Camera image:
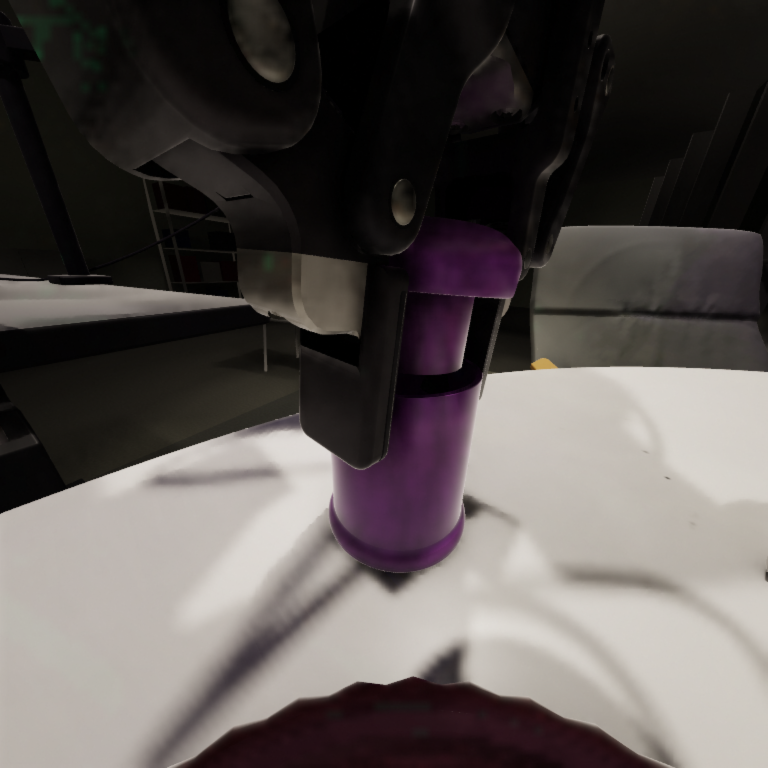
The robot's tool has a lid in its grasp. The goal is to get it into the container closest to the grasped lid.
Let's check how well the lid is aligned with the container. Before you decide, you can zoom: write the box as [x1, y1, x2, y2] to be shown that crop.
[290, 250, 540, 500]
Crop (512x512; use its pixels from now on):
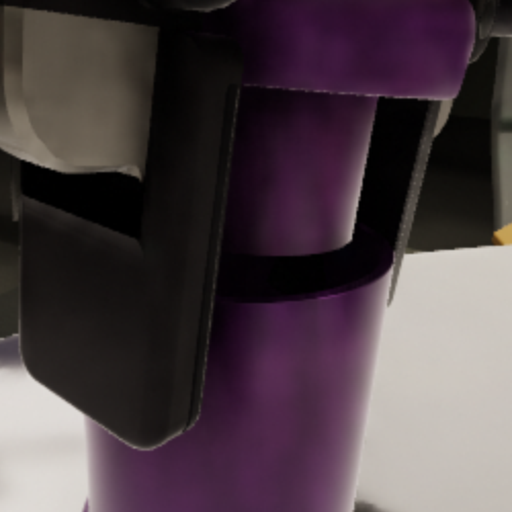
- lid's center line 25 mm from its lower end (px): x=263, y=11
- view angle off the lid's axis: 75°
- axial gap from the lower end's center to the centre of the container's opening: 3.1 mm
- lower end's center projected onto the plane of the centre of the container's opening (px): x=237, y=241
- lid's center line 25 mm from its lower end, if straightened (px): x=250, y=9
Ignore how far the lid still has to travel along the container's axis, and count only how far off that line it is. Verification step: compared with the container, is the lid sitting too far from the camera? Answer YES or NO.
NO
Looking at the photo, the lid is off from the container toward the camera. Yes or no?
Yes
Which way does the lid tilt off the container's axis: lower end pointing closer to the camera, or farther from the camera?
closer
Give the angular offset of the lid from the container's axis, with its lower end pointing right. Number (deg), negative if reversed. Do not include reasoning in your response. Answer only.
-3
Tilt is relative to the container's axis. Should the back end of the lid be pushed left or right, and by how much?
Left, 3°
